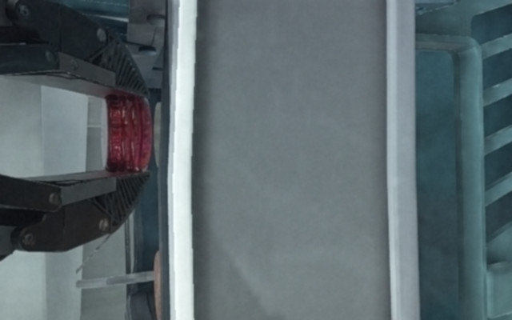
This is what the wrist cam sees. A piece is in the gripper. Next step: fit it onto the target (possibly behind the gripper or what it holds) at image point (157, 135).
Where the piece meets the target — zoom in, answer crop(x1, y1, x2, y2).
crop(80, 70, 200, 190)
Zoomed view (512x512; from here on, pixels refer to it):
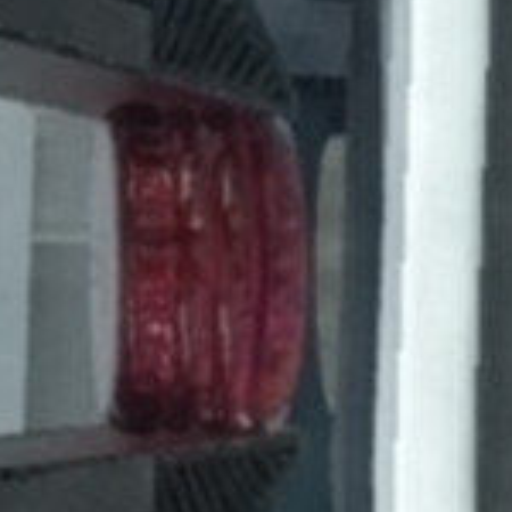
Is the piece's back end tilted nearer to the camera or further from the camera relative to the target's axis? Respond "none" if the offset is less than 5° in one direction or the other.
Nearer
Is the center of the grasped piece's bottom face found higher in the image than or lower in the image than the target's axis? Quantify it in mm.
0 mm
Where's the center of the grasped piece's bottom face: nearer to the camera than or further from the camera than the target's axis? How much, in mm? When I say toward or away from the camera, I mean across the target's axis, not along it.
Unclear from this view: somewhere between 2 mm nearer and 12 mm further. A closer look or another angle would help.
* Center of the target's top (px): (329, 275)
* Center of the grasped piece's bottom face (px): (276, 273)
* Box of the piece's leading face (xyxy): [244, 112, 313, 433]
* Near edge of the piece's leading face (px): (314, 274)
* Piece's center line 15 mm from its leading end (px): (141, 270)
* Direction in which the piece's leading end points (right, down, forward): [0.87, -0.01, 0.49]
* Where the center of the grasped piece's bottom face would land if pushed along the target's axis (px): (330, 274)
